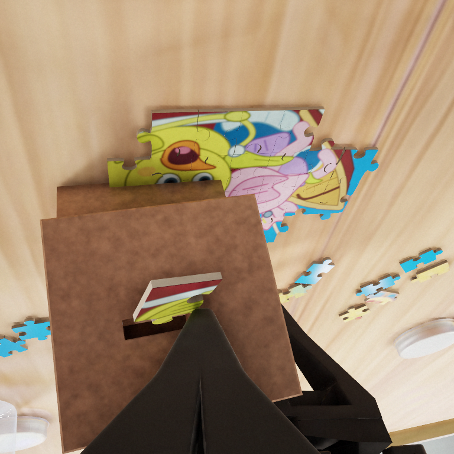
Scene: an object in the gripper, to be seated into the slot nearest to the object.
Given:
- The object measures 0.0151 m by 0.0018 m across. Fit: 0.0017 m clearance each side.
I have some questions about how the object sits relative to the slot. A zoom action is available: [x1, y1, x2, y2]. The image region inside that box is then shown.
[90, 250, 210, 370]
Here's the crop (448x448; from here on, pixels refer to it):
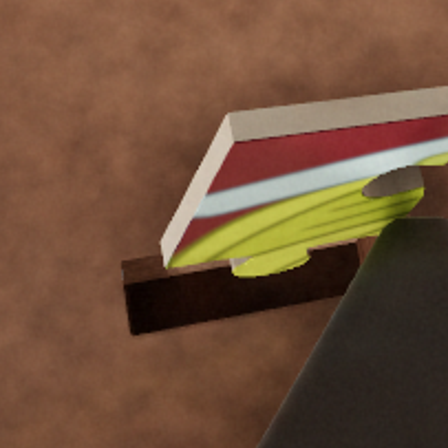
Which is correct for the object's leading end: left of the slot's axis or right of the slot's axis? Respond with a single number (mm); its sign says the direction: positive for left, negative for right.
0
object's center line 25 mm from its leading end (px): [365, 111]
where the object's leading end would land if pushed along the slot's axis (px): [255, 275]
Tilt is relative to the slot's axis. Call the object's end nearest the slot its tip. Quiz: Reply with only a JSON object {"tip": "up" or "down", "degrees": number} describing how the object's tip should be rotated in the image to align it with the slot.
{"tip": "up", "degrees": 12}
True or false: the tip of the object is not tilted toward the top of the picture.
True
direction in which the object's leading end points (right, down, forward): [-0.34, 0.49, 0.80]
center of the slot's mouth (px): [258, 273]
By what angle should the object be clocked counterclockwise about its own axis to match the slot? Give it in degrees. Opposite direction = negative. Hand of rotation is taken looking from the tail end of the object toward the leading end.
-1
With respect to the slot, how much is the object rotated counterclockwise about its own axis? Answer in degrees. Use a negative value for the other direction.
1
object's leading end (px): [262, 262]
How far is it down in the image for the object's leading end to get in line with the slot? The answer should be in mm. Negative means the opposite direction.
0
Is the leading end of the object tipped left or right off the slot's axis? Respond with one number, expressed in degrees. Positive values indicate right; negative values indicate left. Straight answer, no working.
-9
